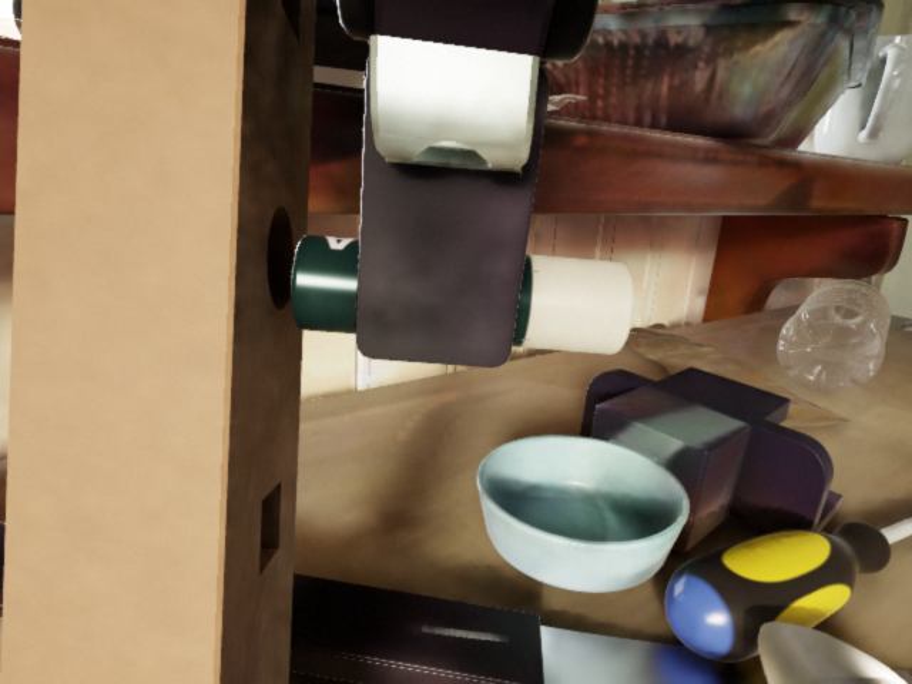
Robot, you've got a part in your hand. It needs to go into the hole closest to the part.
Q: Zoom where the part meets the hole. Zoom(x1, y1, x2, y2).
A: zoom(160, 0, 720, 560)
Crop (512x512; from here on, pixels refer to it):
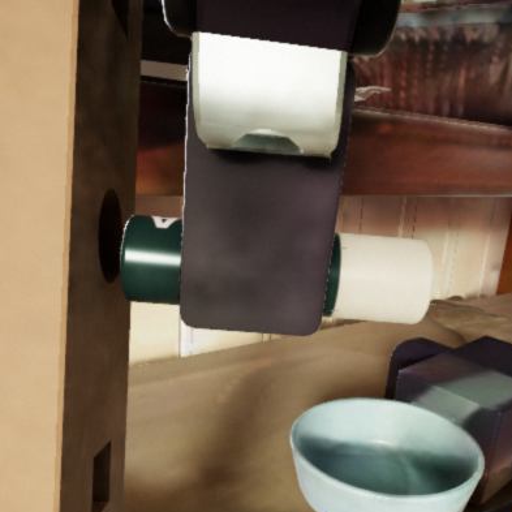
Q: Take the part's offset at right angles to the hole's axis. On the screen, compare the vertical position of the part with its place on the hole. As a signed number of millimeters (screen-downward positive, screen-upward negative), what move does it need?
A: -3 mm
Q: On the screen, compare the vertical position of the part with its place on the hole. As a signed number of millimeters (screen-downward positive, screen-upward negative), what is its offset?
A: +3 mm
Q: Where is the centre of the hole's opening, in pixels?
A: (111, 236)
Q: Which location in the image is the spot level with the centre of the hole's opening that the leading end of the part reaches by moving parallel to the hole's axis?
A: (108, 256)
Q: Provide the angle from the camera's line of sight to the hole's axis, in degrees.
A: 76 deg
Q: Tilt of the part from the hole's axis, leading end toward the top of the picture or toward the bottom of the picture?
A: up
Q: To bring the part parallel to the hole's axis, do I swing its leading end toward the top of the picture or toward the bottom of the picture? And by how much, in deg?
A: down, 2 deg
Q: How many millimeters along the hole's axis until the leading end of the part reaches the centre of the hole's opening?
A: 3 mm
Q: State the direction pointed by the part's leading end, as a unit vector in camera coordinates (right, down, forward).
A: [-0.99, -0.08, -0.06]
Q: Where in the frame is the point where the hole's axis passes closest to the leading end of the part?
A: (128, 237)
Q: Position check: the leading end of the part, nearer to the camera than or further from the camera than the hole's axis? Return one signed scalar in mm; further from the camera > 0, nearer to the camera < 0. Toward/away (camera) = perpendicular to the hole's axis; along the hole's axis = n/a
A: -2
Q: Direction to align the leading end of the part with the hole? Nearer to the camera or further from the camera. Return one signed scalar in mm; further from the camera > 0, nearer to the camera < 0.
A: 2
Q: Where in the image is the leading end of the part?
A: (126, 257)
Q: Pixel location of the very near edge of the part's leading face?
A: (115, 258)
